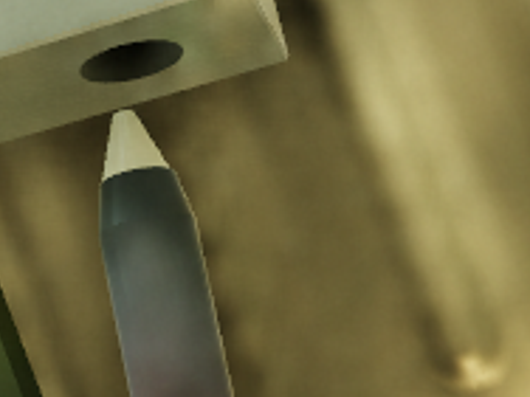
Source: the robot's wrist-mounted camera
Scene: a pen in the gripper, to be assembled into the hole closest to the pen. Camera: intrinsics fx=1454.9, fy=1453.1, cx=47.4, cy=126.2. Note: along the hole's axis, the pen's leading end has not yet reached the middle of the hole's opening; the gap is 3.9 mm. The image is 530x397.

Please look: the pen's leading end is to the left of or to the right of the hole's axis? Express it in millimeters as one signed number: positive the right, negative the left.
-2.2
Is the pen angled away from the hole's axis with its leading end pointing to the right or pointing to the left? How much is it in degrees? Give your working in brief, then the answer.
Leading end at (123, 112)
20 mm back along its center line: (157, 278)
If it were straight, that would be at (159, 277)
The difference has a component of 1.7 px to the left
At about 8.93 px/mm, that's 1.7 / 8.93 = 0.2 mm
Its tail end leans asin(0.2 / 20) = 1° that way, so its leading end points to the right
Final answer: right, 1 deg
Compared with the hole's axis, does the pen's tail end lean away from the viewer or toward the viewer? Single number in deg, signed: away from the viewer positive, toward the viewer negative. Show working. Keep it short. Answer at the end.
Leading end at (123, 112)
20 mm back along its center line: (157, 278)
If it were straight, that would be at (159, 277)
The difference has a component of 0.7 px away from the viewer
At about 1.83 px/mm, that's 0.7 / 1.83 = 0.4 mm
Its tail end leans asin(0.4 / 20) = 1° that way, so its leading end points toward the viewer
Final answer: 1
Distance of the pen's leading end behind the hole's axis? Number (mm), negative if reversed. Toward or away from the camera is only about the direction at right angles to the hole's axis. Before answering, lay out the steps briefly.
Leading end at (123, 112), hole at (131, 62)
Gap along the axis ≈ 3.9 mm
Pushed straight in, it lands at (116, 81)
Its miss has a component of 16.0 px away from the viewer
Scale that way ≈ 2.96 px/mm
Offset = 16.0 / 2.96 = 5.4 mm
Final answer: 5.4
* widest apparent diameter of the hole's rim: 107 px
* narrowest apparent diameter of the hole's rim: 37 px
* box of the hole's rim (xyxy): [79, 40, 183, 82]
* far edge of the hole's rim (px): (135, 79)
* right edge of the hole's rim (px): (184, 50)
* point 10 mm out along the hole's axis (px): (149, 144)
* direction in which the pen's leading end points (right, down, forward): [-0.18, -0.94, 0.30]
